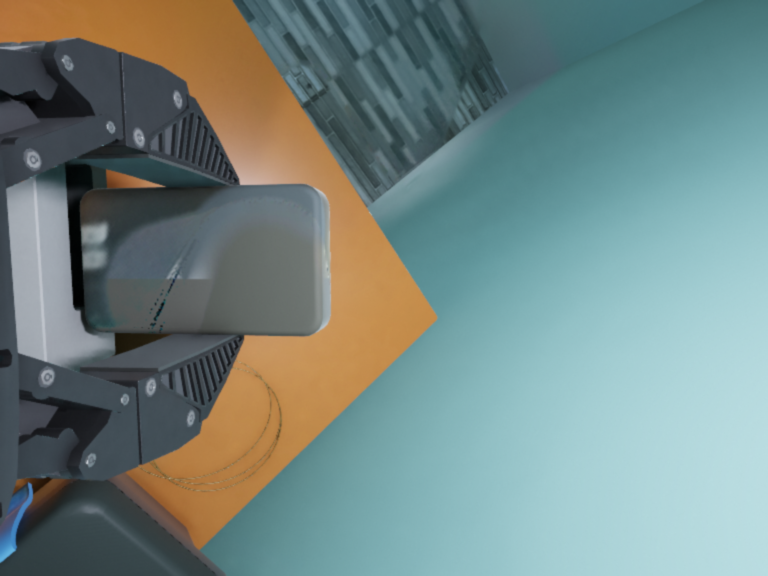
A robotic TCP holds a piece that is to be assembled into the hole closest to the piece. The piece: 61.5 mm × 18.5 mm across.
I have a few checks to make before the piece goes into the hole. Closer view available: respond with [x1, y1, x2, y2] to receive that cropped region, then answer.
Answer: [10, 50, 390, 430]
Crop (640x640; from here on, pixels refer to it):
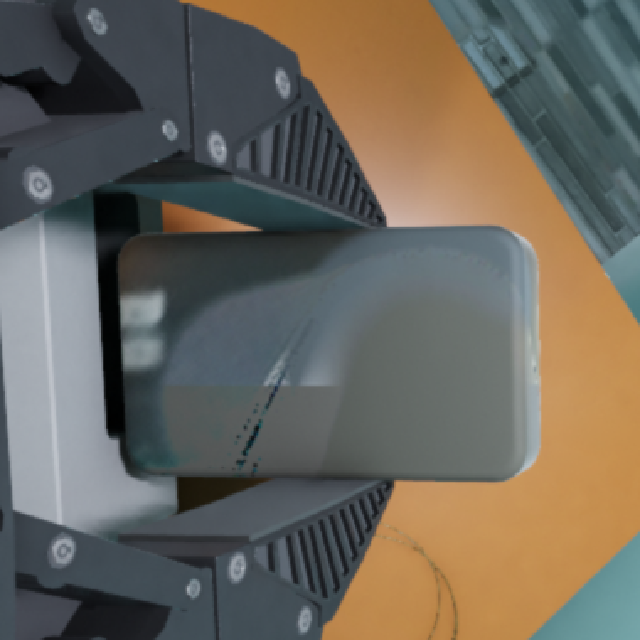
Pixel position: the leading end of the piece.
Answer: (144,355)
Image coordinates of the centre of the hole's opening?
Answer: (123,312)
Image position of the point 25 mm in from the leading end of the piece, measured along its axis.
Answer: (231,355)
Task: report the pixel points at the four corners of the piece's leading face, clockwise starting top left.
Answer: (111,246), (163,254), (173,454), (123,464)
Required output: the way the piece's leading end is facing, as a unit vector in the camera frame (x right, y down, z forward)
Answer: [-0.99, -0.01, 0.13]
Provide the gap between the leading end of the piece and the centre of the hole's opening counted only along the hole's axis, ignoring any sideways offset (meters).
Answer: 0.0054
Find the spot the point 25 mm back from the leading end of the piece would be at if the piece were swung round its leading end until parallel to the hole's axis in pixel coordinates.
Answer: (244,354)
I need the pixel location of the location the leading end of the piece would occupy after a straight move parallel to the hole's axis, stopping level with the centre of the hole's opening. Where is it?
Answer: (121,356)
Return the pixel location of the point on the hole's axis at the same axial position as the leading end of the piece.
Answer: (145,312)
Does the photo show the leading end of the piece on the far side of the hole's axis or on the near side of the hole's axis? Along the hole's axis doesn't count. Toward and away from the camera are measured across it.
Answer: near side
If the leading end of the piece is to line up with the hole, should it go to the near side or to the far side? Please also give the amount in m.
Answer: 0.0020 m to the far side
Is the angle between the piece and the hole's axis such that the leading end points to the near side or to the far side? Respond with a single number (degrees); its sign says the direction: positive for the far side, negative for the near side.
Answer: 15.5
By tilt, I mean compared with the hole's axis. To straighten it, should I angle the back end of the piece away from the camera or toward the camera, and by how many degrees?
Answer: Away from the camera, 15.5 degrees
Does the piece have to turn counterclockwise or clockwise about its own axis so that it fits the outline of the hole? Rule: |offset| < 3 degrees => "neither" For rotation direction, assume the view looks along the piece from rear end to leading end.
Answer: neither
